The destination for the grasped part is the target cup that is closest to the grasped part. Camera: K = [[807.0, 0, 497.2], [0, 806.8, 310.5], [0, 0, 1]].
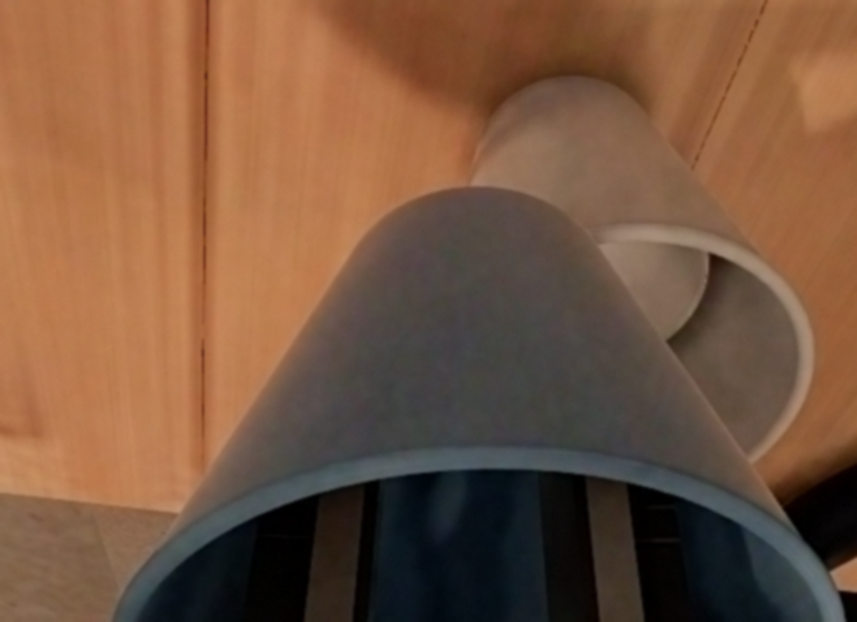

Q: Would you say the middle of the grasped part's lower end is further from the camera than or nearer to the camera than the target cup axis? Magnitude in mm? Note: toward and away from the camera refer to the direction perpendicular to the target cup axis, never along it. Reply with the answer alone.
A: 38 mm nearer

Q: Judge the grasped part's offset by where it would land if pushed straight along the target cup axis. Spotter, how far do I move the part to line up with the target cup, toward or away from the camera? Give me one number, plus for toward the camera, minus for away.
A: -38 mm

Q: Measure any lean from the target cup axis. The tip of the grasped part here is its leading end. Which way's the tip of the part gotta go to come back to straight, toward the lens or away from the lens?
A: Toward

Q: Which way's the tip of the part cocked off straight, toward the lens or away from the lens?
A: Away
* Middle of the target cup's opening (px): (608, 398)
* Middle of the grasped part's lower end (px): (476, 298)
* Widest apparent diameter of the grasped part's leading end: 261 px
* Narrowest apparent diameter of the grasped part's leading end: 211 px
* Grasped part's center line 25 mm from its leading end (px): (477, 384)
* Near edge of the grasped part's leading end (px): (457, 182)
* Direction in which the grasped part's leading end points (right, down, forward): [-0.02, -0.60, 0.80]
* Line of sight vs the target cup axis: 48°
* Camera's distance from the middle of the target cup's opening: 18.7 cm
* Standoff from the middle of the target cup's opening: 5 mm
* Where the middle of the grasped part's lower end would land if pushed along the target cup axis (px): (476, 282)
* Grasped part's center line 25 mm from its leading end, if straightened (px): (477, 392)
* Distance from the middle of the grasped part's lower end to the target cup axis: 45 mm
